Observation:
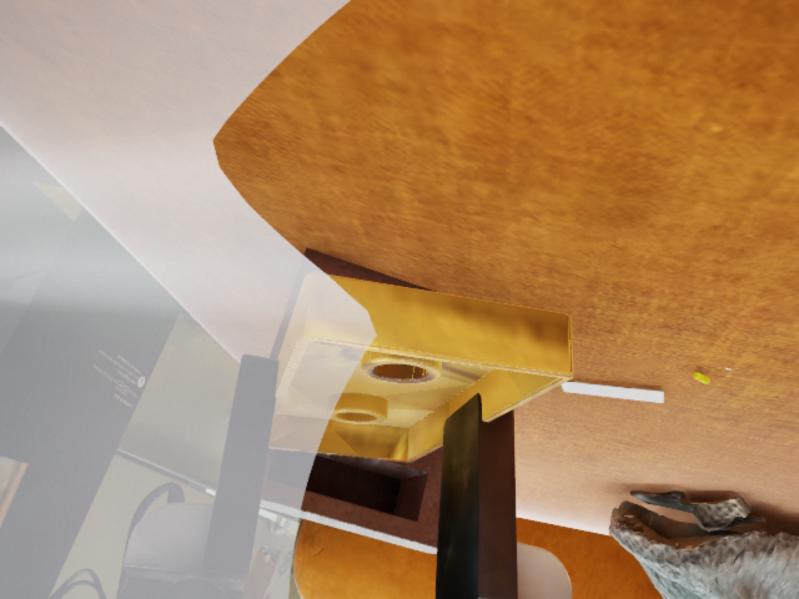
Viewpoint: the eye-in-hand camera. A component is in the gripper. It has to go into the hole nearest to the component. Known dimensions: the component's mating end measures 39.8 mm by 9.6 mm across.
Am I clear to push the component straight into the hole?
Not yet. Tilt the component's back end 2.6 degrees down in the image, pivoting on its leading end. Turn it 10.3 degrees clockwise, as seen from its back end. Move the component 7.7 mm right and 8.0 mm down in the image. Then slide it straight in.

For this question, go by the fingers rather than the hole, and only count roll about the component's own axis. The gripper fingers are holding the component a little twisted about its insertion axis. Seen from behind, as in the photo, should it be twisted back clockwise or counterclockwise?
Clockwise

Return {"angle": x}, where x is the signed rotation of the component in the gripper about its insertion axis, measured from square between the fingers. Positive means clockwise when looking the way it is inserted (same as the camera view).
{"angle": -2.2}

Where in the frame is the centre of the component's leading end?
[337, 436]

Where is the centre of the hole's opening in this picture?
[350, 475]

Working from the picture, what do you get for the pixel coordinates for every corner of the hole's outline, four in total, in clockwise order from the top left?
[282, 429], [428, 472], [417, 522], [266, 479]

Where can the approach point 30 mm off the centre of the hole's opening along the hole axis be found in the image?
[373, 466]

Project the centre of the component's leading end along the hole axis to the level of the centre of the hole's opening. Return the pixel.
[323, 446]

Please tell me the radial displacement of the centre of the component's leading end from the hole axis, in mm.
11.1
